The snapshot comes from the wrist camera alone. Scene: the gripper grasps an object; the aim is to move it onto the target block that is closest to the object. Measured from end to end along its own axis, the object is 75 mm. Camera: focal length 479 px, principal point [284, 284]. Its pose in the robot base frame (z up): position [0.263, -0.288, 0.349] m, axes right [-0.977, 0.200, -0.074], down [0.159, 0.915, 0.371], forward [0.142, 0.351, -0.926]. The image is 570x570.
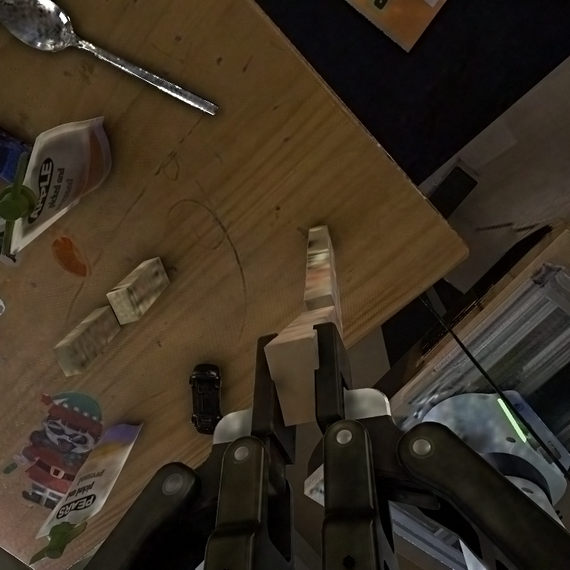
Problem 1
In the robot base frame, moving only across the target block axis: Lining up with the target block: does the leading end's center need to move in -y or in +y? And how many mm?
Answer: +y, 8.2 mm
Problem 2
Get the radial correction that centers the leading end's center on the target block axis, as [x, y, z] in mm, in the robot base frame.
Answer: [2.0, 8.2, 0.0]
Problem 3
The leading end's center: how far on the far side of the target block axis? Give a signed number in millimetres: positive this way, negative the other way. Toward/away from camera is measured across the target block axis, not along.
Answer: -8.4
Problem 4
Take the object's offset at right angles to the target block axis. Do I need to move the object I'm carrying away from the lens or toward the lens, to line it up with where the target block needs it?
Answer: I need to move it away from the lens.
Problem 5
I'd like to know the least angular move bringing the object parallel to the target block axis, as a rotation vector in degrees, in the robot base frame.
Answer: [-18, -3, 0]
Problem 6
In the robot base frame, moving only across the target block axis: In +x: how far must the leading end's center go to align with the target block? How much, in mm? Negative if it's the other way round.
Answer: 2.0
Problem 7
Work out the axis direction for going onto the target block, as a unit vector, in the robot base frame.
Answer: [0.00, 0.00, -1.00]
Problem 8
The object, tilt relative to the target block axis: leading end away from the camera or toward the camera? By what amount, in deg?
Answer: away, 18 degrees
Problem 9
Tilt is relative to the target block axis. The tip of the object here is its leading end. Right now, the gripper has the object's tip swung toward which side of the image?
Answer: Right
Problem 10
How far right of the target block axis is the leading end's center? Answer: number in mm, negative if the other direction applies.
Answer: 0.5
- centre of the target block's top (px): [323, 318]
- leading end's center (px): [324, 335]
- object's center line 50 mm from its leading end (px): [309, 360]
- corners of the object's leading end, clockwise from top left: [301, 312], [334, 305], [347, 359], [315, 365]
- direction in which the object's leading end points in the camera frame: [0.18, -0.07, 0.98]
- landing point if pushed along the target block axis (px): [324, 303]
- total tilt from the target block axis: 19 degrees
